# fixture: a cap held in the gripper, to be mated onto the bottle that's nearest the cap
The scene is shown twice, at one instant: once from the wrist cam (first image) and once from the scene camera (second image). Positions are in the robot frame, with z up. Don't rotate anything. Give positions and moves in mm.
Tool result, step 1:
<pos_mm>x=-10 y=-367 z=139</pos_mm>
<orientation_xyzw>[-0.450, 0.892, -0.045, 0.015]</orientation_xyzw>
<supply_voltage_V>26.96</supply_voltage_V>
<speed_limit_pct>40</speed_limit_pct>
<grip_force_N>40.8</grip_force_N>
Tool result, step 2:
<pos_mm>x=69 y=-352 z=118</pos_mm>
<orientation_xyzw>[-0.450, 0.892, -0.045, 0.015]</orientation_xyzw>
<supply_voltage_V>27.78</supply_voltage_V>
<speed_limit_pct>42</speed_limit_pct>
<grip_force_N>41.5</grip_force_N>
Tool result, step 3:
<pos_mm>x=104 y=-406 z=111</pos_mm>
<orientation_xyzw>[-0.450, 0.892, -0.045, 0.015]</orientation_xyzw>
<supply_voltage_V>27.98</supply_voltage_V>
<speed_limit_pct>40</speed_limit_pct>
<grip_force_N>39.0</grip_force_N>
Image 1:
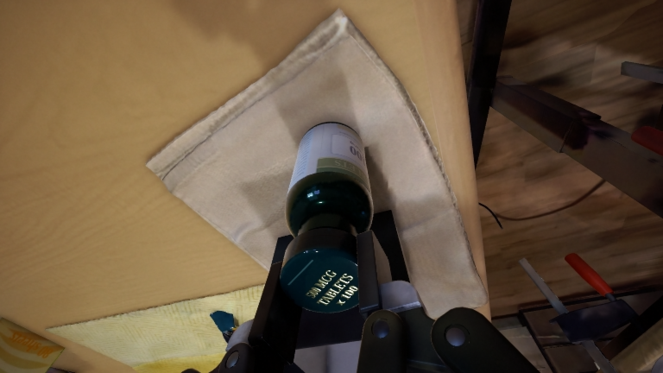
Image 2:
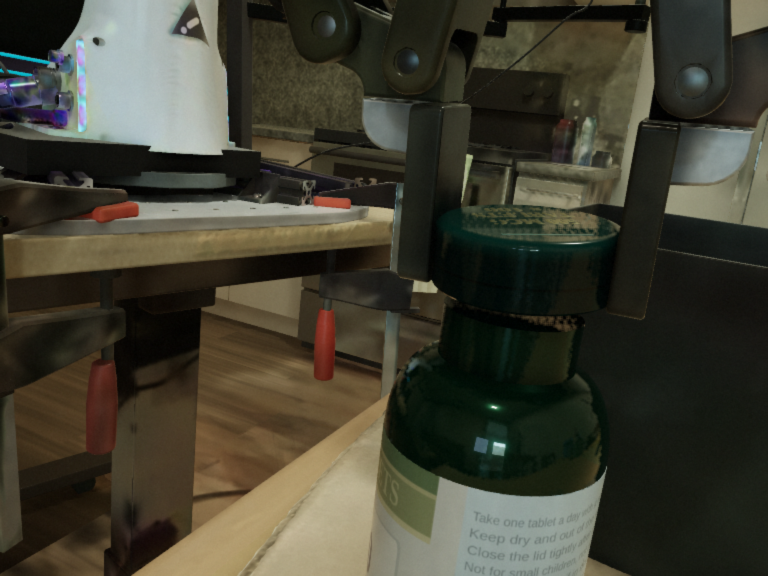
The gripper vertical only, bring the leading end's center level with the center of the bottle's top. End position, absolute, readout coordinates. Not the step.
x=104 y=-406 z=106
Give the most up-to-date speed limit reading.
40%
